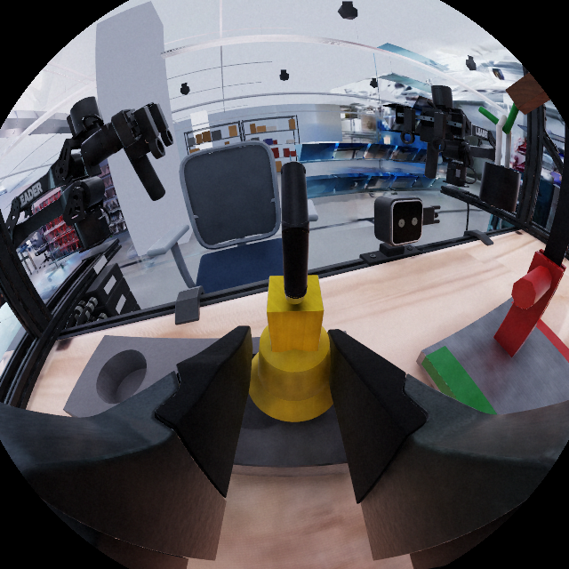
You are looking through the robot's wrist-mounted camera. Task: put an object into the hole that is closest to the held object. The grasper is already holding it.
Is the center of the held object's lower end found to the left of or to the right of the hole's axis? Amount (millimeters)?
16 mm right

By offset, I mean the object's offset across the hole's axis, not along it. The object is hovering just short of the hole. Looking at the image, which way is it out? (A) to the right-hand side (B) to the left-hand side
A
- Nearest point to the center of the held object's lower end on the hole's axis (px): (251, 377)
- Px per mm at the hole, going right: 2.4

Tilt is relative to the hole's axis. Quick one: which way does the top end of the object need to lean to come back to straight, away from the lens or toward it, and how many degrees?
Away from the lens, 7°

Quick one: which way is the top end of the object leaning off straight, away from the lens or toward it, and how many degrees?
Toward the lens, 7°
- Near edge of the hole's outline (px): (266, 427)
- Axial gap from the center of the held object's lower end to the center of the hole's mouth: 9 mm
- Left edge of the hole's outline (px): (214, 397)
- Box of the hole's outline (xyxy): [214, 353, 301, 429]
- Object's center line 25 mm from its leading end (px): (294, 338)
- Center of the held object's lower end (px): (294, 376)
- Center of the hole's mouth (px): (256, 387)
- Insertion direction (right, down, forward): [0.11, 0.81, 0.57]
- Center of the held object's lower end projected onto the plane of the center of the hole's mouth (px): (295, 387)
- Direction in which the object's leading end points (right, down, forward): [0.03, 0.76, 0.65]

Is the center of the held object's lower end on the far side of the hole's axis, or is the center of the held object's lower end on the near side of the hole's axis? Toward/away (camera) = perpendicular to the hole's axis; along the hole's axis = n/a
Near side

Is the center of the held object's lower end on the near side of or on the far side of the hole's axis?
Near side

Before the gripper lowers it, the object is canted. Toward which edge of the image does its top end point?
Right

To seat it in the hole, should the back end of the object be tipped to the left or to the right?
left
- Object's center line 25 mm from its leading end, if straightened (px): (287, 331)
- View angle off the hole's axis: 31°
